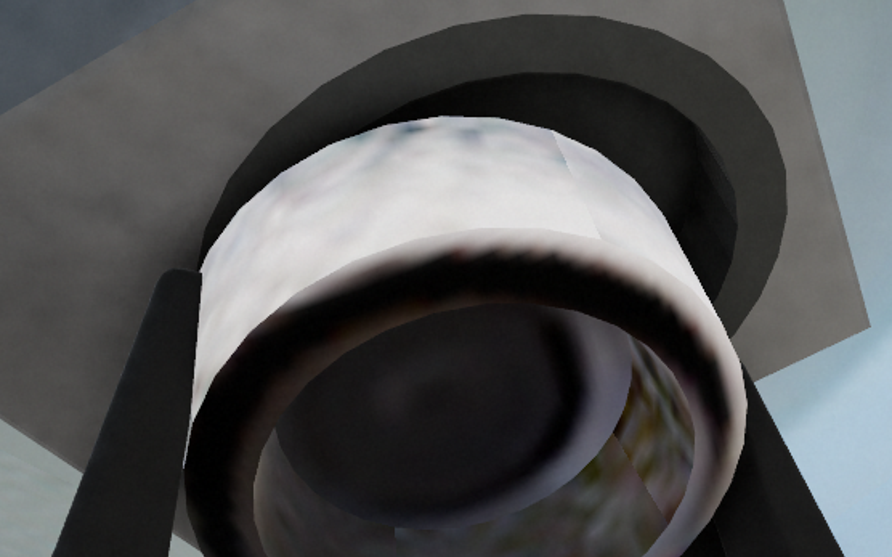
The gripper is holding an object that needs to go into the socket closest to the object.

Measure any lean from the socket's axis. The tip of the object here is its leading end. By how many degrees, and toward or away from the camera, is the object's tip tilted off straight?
11.0 degrees, away from the camera.

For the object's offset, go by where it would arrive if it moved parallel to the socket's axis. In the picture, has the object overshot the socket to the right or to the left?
It has overshot to the left.

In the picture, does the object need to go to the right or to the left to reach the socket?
It needs to go to the right.

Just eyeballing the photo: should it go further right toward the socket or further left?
It should go further right.
